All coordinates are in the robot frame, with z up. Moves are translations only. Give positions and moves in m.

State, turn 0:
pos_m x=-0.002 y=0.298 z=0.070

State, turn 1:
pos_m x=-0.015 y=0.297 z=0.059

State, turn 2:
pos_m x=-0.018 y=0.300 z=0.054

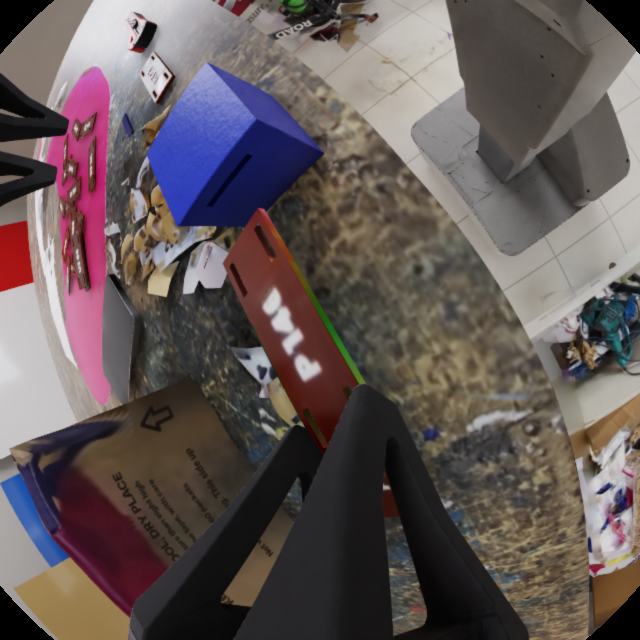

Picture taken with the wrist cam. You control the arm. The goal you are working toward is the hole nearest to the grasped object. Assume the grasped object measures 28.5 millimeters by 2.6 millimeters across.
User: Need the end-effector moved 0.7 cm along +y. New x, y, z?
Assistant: x=-0.018 y=0.307 z=0.054
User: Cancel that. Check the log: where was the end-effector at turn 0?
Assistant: x=-0.002 y=0.298 z=0.070
